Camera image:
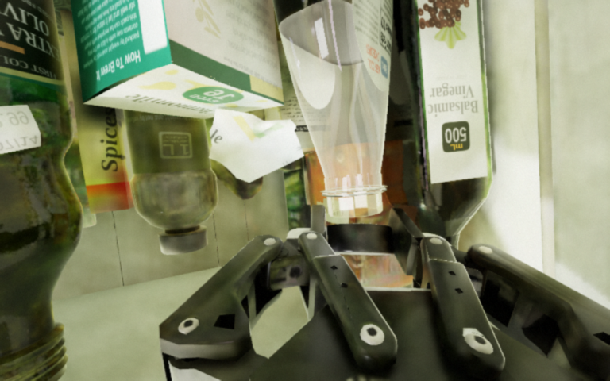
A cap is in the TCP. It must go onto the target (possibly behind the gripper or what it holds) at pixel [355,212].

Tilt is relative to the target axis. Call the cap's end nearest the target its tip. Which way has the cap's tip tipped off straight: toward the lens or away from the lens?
Away from the lens, by 20°.
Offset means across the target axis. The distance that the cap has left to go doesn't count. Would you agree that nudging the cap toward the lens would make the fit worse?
Yes
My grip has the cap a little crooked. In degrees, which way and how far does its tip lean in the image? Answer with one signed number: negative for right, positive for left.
-3°
